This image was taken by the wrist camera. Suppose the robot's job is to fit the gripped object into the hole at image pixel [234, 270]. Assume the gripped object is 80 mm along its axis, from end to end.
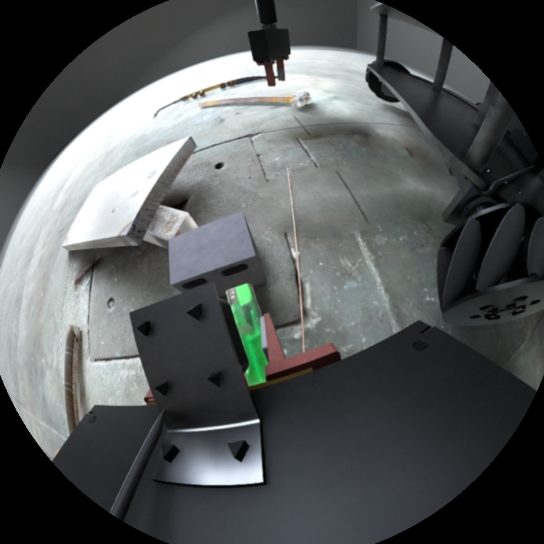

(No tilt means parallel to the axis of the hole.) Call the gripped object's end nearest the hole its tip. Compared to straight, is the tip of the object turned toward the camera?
No
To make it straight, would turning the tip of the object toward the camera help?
Yes
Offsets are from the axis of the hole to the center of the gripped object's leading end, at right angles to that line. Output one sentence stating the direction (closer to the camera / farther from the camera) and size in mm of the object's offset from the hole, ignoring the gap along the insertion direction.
The object is 15.8 mm closer to the camera.
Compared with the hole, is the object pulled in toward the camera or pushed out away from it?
Pulled in
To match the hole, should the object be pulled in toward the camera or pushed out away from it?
Pushed out
